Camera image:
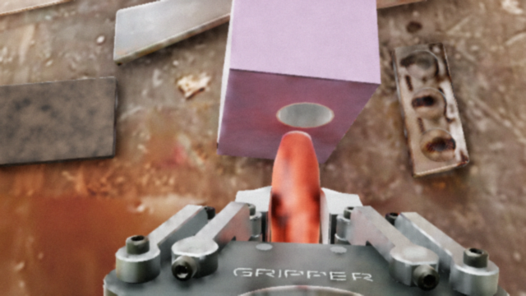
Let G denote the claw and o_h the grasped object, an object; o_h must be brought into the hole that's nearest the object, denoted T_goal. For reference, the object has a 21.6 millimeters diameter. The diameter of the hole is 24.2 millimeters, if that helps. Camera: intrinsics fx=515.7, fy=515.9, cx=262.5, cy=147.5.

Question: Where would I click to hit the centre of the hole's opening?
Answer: [305, 115]
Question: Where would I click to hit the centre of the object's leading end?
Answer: [296, 138]
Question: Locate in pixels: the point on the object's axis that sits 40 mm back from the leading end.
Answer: [295, 216]
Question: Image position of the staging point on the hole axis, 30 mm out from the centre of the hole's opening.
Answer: [304, 178]
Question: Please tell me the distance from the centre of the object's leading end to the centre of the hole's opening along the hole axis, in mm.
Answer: 6 mm
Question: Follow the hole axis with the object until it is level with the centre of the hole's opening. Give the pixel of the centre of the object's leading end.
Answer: [296, 127]
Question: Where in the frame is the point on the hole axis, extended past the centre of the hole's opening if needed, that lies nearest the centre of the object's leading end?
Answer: [304, 127]
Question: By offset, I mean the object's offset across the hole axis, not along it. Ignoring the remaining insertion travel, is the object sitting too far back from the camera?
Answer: Yes.
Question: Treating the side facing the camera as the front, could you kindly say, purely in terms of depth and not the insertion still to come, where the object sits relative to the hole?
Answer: Behind it
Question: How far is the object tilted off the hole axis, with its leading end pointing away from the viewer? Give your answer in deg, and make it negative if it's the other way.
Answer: +9
